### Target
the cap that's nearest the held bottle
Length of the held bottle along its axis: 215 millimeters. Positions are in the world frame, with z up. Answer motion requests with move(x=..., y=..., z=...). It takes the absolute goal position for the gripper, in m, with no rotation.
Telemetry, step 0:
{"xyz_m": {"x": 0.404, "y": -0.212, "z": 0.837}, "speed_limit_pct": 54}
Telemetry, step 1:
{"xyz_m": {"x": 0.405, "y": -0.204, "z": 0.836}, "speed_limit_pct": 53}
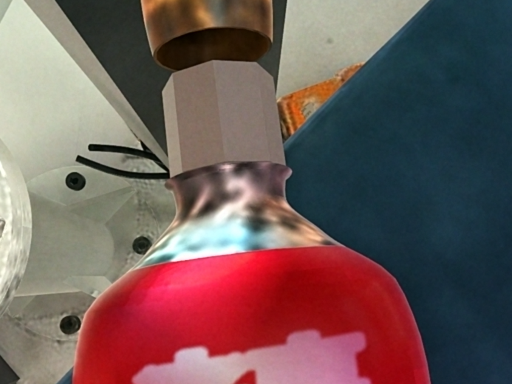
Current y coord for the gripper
-0.204 m
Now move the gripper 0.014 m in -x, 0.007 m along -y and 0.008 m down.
move(x=0.391, y=-0.211, z=0.828)
